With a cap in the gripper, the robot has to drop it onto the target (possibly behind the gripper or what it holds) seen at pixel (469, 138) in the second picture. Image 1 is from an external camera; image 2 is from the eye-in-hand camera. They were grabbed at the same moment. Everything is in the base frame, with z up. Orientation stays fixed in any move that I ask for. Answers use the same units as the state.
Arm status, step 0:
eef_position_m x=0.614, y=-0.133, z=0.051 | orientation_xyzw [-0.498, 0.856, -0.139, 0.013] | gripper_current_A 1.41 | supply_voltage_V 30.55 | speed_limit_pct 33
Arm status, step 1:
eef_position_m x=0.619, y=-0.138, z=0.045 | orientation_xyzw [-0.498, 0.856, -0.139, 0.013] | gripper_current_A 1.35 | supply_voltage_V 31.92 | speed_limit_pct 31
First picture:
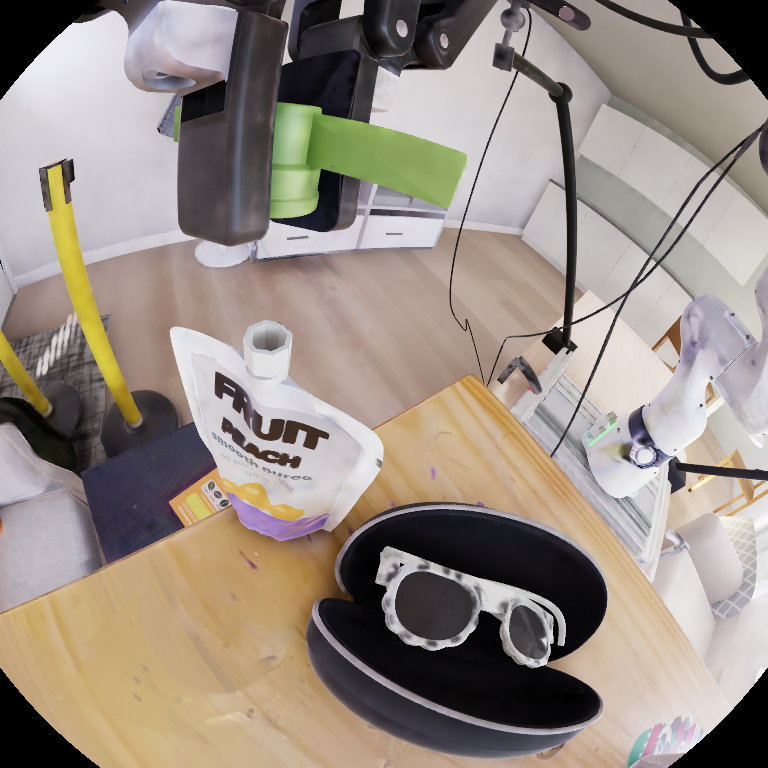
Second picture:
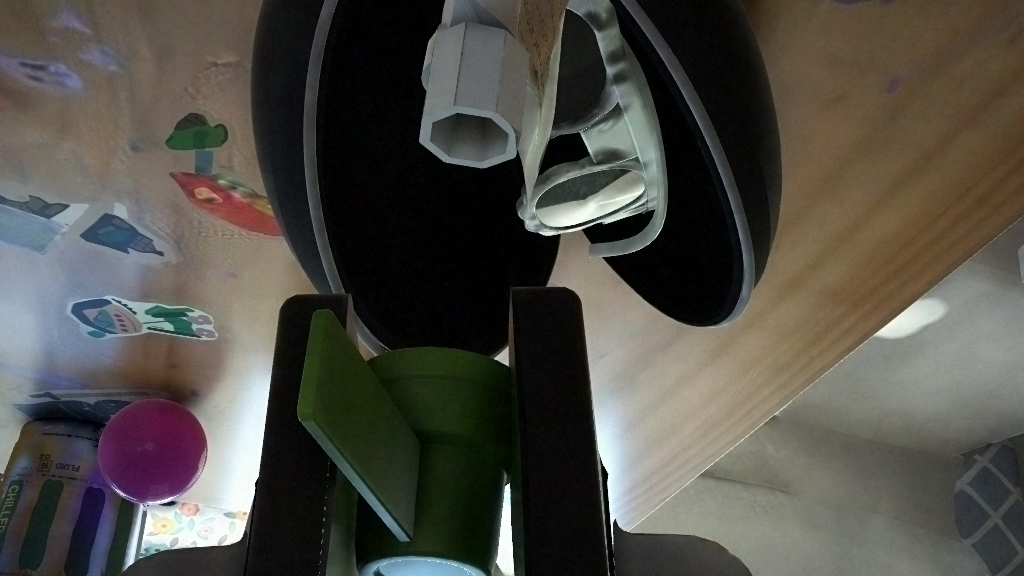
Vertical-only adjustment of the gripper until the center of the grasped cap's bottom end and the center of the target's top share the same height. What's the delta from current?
x=0.000, y=0.000, z=-0.033
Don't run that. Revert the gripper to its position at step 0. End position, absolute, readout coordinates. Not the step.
x=0.614, y=-0.133, z=0.051
